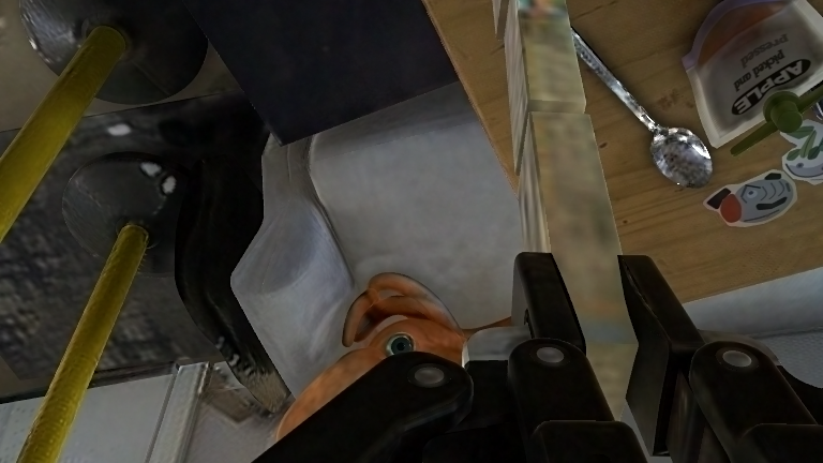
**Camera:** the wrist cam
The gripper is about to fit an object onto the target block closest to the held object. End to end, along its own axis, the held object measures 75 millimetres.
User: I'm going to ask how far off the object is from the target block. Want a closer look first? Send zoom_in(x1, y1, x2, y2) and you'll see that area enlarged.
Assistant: zoom_in(390, 10, 770, 390)
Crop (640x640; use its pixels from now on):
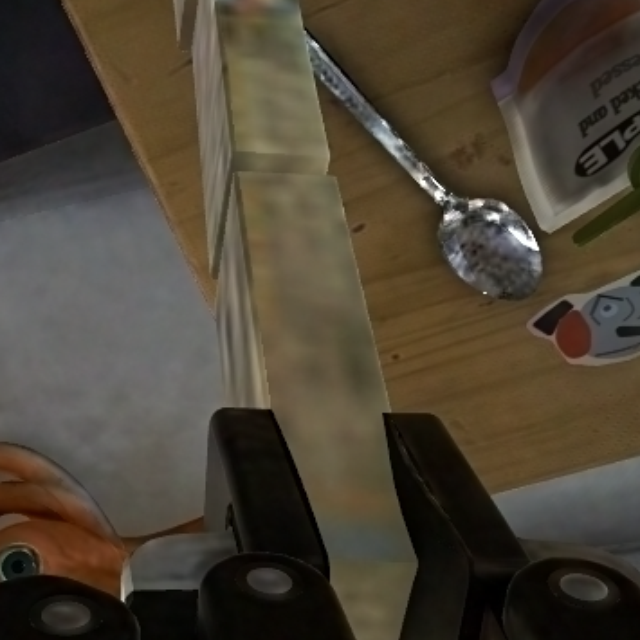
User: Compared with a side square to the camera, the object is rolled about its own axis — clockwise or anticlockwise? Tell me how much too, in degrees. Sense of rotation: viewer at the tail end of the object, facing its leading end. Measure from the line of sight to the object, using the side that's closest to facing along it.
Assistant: clockwise, 15°
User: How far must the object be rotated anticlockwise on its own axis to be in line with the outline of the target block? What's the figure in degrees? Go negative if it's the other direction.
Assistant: -1
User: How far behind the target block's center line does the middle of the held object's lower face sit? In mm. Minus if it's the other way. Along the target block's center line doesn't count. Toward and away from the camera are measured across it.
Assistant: -2
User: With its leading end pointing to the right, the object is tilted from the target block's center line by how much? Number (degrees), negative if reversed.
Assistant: 0
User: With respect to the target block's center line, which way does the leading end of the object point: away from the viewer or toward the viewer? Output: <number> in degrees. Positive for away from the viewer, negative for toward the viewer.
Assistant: 1
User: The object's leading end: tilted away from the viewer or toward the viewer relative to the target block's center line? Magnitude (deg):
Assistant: away, 1°
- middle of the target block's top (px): (268, 221)
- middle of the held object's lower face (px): (272, 242)
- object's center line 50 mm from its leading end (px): (309, 474)
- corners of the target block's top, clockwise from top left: (231, 149), (332, 155), (302, 287), (209, 281)
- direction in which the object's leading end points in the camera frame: [0.04, -0.64, 0.76]
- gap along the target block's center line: 8 mm
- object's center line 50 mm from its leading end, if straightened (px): (309, 481)
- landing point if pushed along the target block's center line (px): (268, 212)
